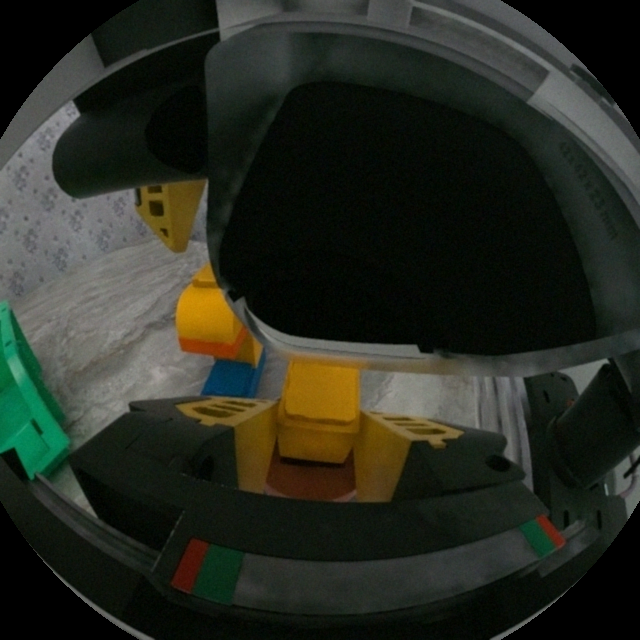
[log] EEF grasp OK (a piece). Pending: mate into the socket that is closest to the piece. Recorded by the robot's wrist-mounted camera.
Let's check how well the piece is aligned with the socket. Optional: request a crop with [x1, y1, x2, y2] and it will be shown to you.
[230, 350, 390, 510]
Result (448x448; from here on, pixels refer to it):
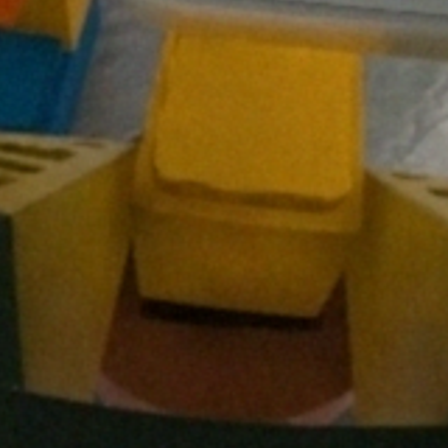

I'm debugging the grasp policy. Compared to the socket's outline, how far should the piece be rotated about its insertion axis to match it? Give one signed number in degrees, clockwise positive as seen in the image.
-3°

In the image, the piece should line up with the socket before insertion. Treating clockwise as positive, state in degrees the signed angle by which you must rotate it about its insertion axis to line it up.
-3°

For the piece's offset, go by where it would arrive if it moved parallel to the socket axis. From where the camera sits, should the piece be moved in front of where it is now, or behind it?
in front

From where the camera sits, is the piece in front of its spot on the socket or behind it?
behind

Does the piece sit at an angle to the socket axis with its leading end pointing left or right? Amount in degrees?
left, 1°

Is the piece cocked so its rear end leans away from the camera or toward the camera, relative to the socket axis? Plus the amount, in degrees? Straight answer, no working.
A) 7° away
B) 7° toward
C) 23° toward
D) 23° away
B

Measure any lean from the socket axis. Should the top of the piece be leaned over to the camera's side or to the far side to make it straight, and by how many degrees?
To the far side, 7 degrees.

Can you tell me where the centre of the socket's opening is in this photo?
[234, 250]

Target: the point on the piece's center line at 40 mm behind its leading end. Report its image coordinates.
[256, 119]

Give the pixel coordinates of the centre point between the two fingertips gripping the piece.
[244, 192]

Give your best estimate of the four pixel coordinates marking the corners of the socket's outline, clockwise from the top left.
[159, 176], [316, 187], [321, 330], [139, 318]

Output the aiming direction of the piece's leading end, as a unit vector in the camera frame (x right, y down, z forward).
[-0.08, 0.76, 0.65]

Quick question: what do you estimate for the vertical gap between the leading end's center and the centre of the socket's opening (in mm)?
4.2 mm

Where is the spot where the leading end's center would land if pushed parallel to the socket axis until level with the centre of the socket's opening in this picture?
[236, 242]
